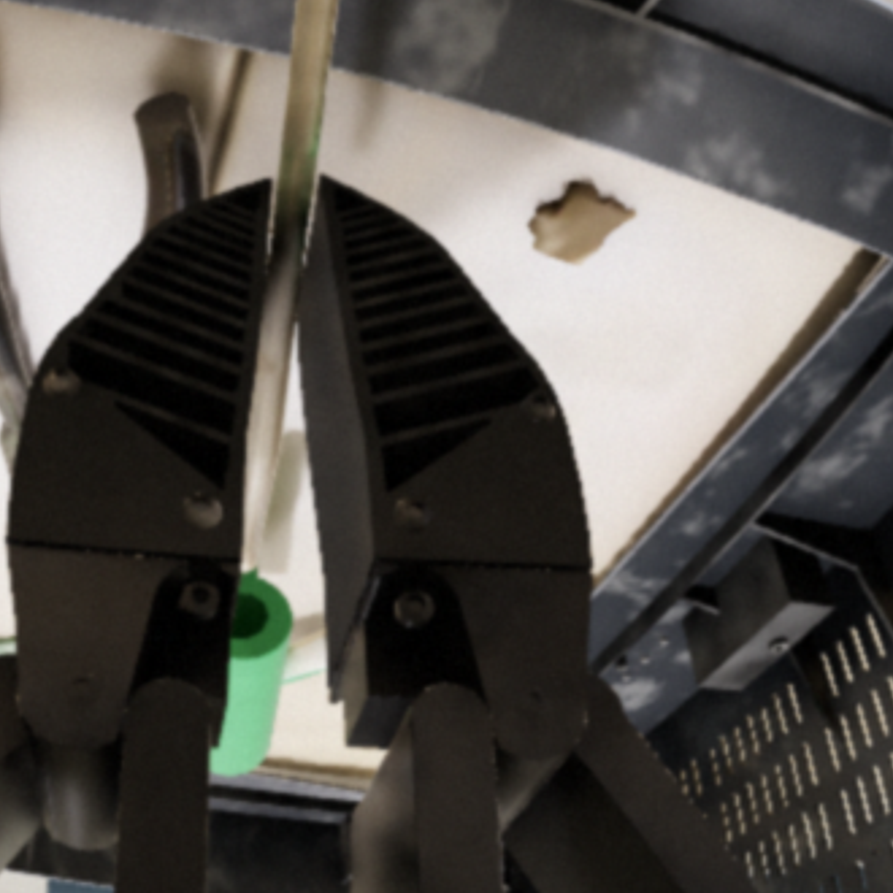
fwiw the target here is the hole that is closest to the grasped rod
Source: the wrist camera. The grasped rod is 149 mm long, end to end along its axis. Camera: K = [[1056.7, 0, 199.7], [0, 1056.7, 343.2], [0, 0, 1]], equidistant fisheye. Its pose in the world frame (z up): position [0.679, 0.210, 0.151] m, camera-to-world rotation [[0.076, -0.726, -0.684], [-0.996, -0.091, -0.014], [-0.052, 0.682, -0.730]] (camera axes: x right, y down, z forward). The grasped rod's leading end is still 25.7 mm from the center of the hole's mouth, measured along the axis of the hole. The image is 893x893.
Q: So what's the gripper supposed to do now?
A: Shift the grasped rod 0.42 cm away from the camera. Then push it straight in.

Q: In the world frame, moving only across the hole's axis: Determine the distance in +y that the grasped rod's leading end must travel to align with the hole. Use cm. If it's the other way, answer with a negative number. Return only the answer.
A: -0.05

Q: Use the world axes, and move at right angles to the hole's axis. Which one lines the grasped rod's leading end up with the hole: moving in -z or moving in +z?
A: -z

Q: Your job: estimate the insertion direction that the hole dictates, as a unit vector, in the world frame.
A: [-1.00, -0.05, 0.00]

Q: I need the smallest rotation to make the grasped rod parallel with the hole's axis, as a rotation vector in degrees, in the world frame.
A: [0, 2, 1]

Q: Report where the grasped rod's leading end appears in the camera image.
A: (245, 563)

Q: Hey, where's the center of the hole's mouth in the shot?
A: (241, 615)

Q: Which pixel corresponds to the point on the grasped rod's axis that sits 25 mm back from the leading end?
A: (256, 483)

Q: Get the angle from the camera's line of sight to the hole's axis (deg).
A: 32

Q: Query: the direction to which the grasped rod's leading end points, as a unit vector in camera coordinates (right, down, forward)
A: [-0.04, 0.71, 0.70]

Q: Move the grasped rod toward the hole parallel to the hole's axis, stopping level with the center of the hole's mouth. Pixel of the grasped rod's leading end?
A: (238, 632)
